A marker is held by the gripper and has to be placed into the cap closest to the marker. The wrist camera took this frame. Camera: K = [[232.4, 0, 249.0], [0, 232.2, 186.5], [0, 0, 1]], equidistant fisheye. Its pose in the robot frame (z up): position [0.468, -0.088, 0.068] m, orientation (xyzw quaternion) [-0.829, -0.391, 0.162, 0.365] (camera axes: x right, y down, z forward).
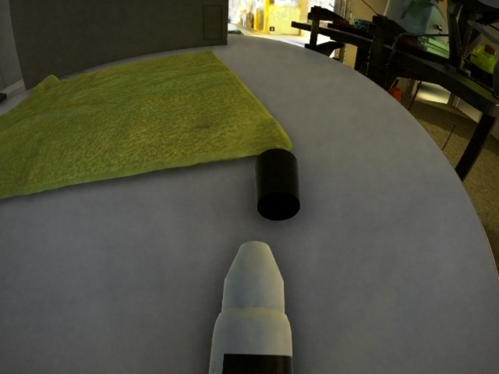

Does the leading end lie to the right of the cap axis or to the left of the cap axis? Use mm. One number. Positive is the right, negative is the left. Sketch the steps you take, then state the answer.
Leading end at [254, 249], cap at [278, 206]
Gap along the axis ≈ 20.5 mm
Pushed straight in, it lands at [256, 195]
Its miss has a component of 21.7 px to the left
Scale that way ≈ 2.99 px/mm
Offset = 21.7 / 2.99 = 7.3 mm
Final answer: -7.3

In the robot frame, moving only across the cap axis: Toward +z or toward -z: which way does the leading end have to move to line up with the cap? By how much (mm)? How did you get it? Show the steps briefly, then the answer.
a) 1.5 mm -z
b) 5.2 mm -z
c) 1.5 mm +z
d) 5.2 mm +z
Move to the right ≈ 7.3 mm, along [0.67, 0.73, 0.08]
Move further from the camera ≈ 5.8 mm, along [0.05, 0.06, -1.00]
z: 7.3 × 0.08 + 5.8 × -1.0 = -5.2 mm
Final answer: b

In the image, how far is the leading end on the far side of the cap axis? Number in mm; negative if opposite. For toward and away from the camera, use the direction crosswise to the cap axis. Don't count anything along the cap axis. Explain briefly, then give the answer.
Leading end at [254, 249], cap at [278, 206]
Gap along the axis ≈ 20.5 mm
Pushed straight in, it lands at [256, 195]
Its miss has a component of 12.0 px nearer to the camera
Scale that way ≈ 2.06 px/mm
Offset = 12.0 / 2.06 = 5.8 mm
Final answer: -5.8

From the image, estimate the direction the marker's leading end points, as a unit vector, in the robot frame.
[-0.74, 0.67, 0.00]

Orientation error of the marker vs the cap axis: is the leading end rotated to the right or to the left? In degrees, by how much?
left, 1°

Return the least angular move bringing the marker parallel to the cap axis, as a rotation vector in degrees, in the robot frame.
[0, 0, -1]

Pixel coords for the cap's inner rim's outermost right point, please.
[299, 206]

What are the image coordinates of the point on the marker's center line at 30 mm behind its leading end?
[251, 364]

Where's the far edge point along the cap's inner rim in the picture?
[278, 220]

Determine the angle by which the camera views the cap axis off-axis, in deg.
48°

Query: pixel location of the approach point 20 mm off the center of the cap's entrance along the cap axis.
[281, 257]

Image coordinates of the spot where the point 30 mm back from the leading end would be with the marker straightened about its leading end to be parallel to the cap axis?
[249, 364]

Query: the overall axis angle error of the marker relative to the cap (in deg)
1°

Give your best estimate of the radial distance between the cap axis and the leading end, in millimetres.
9.3 mm
